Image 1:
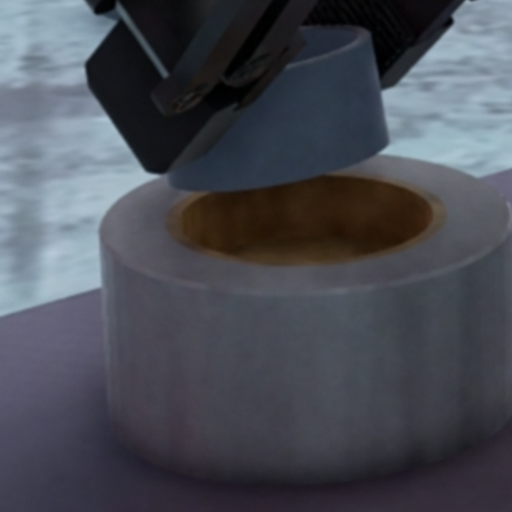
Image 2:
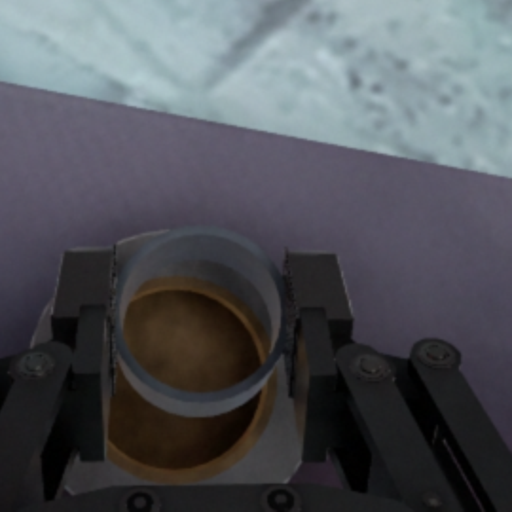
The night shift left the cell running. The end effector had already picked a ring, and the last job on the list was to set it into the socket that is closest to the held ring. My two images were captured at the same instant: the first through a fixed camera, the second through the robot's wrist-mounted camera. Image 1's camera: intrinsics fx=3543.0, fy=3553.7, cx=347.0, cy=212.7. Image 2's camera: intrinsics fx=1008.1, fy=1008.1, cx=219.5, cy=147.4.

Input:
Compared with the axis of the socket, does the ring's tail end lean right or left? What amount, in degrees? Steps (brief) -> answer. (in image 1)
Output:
Leading end at x=278, y=160
10 mm back along its center line: x=264, y=86
If it were straight, that would be at x=275, y=87
The difference has a component of 11.3 px left
At about 7.7 px/mm, that's 11.3 / 7.7 = 1.5 mm
Its tail end leans asin(1.5 / 10) = 9° that way, so its leading end points right
Final answer: left, 9°
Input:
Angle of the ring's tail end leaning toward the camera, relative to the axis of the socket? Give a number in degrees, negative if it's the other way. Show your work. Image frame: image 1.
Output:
If it were straight, the ring would be seen about 71° from end-on
It's seen about 78° from end-on
Its tail end leans 78 - 71 = 7° away from the camera, so its leading end points toward the camera
Final answer: -7
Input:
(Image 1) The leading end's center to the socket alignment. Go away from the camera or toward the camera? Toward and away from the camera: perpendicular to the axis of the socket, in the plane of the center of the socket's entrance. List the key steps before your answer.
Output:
Leading end at x=278, y=160, socket at x=306, y=216
Gap along the axis ≈ 5.1 mm
Pushed straight in, it lands at x=280, y=196
Its miss has a component of 20.8 px away from the camera
Scale that way ≈ 2.58 px/mm
Offset = 20.8 / 2.58 = 8.1 mm
Final answer: toward
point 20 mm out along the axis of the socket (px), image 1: x=301, y=68
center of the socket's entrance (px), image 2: x=176, y=377
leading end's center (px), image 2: x=197, y=331
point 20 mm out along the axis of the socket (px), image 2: x=180, y=377
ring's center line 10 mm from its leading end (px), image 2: x=199, y=317
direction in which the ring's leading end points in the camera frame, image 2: [-0.05, 0.40, 0.91]
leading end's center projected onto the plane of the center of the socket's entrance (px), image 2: x=196, y=332
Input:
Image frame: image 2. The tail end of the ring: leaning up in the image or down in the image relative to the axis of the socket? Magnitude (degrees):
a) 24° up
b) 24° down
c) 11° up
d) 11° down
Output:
c
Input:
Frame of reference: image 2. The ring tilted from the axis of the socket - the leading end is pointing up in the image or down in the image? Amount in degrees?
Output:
down, 11°
